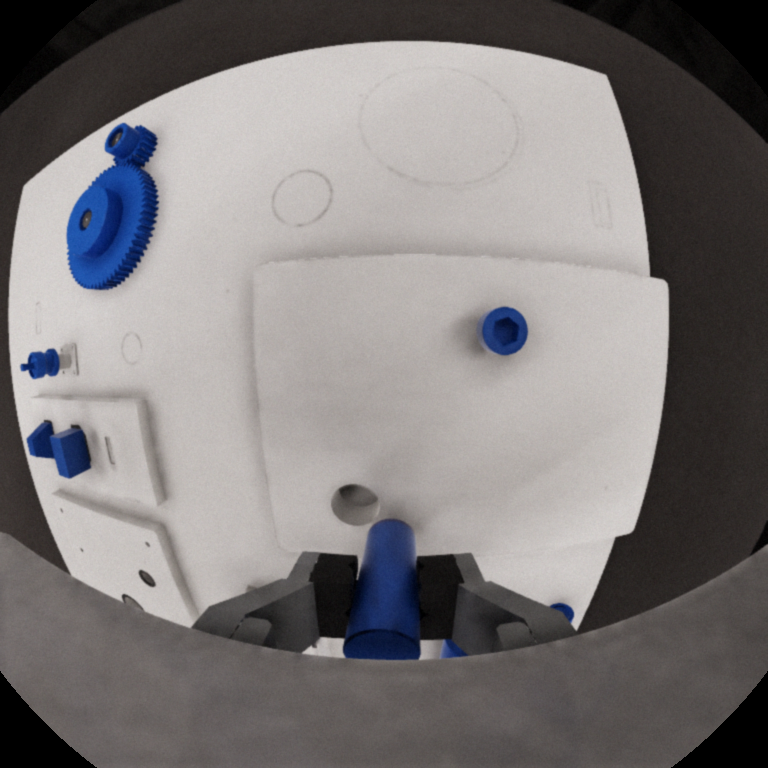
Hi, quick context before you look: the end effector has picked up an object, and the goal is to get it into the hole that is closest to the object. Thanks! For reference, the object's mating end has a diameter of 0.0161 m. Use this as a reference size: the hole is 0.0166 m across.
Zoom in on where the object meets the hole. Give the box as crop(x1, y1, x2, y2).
crop(230, 430, 510, 710)
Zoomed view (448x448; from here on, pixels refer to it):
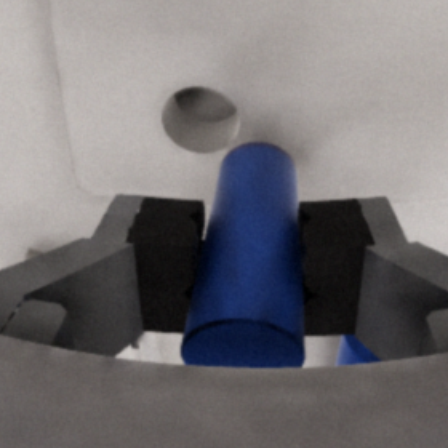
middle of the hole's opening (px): (200, 121)
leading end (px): (258, 173)
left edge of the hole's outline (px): (161, 114)
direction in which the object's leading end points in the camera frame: [0.06, -0.07, 1.00]
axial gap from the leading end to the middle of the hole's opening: 7.6 mm
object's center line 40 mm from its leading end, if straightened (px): (247, 323)
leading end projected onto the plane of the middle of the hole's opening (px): (259, 154)

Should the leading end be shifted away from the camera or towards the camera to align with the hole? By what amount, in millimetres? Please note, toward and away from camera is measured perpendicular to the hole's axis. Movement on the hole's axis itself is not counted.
towards, 6.0 mm

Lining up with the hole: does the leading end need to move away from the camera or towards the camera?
towards

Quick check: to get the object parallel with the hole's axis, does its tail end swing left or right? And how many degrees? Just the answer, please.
right, 1°

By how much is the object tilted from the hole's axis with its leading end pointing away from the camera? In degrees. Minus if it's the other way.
5

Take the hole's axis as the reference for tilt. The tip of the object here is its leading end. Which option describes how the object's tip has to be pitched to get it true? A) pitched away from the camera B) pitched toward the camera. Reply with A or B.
B

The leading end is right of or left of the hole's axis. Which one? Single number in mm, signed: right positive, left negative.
13.8

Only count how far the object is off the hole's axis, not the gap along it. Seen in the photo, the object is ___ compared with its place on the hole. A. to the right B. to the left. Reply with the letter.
A
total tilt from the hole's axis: 5°
